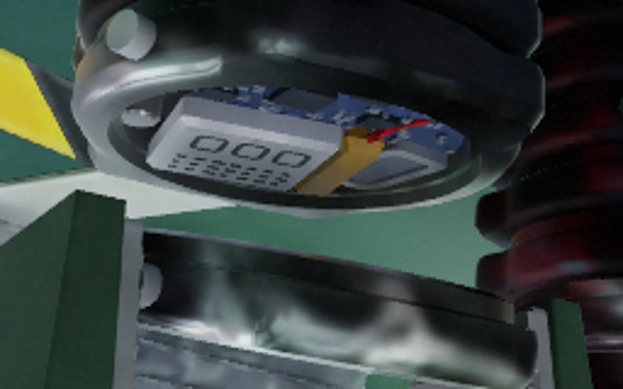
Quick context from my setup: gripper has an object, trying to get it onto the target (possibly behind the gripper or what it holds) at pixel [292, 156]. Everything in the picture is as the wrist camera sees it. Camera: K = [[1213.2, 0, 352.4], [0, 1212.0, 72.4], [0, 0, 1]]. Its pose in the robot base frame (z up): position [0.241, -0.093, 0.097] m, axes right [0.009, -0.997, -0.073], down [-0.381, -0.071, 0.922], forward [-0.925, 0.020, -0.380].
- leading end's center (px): (316, 264)
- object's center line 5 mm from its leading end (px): (307, 310)
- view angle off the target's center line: 72 degrees
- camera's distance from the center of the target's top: 12.3 cm
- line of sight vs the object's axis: 87 degrees
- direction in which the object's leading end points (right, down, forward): [0.18, -0.96, 0.20]
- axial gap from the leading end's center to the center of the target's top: 0.82 cm
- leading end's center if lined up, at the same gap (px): (284, 235)
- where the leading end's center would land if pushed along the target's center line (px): (322, 190)

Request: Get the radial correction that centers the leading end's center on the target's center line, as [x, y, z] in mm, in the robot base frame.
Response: [11.1, 2.9, 0.0]

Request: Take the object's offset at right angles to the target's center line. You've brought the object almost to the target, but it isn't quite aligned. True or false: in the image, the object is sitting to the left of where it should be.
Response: False

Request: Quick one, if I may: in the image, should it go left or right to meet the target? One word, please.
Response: left

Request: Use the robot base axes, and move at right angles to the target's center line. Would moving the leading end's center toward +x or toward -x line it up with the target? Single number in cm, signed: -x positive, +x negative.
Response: -1.11

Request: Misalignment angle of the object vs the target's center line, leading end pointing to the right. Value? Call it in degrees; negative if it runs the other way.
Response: 6

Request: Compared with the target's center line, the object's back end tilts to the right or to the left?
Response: left

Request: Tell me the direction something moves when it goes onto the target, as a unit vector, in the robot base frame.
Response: [0.00, 0.00, -1.00]

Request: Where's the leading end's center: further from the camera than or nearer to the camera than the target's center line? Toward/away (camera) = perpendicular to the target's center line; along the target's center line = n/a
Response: further

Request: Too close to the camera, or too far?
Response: Too far.

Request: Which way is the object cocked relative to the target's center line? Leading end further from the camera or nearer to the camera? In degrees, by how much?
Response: 11 degrees nearer

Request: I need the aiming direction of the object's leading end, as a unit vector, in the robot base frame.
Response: [0.18, -0.11, -0.98]
